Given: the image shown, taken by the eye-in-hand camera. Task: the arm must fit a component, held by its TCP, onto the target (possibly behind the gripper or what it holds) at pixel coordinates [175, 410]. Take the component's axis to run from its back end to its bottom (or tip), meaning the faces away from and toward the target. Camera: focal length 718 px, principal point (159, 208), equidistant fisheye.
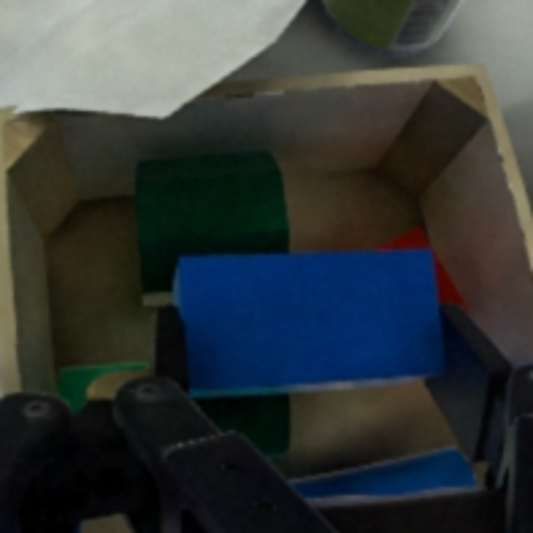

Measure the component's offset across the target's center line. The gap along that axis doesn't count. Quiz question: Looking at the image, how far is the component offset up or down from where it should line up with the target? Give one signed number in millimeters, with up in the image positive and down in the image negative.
+18.2 mm
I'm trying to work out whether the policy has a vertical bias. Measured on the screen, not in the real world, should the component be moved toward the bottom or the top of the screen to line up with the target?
Bottom
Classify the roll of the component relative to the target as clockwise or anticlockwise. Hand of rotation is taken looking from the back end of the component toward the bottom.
Clockwise
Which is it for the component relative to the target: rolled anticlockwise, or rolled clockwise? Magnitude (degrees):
Clockwise, 3°
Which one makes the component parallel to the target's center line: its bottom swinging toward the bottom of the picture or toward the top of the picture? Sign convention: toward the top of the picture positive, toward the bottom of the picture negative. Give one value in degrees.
-1
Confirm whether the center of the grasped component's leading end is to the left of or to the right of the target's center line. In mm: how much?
Right, 29.2 mm
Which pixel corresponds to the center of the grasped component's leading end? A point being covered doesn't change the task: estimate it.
(289, 336)
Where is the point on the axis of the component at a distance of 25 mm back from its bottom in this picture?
(312, 319)
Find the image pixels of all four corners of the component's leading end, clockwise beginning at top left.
(172, 284), (391, 276), (401, 384), (176, 398)
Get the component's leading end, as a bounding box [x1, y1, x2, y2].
[172, 276, 401, 398]
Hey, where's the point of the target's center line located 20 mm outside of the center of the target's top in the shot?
(178, 404)
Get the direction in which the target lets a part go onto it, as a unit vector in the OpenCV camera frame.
[-0.01, 0.34, 0.94]
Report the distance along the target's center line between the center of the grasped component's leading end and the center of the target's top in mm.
Can't tell exactly from nearly end-on: probably 0 to 14 mm. A look from the side would help.
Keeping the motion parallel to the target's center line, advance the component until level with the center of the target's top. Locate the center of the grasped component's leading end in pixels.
(288, 337)
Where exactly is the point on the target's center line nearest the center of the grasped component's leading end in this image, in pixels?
(175, 409)
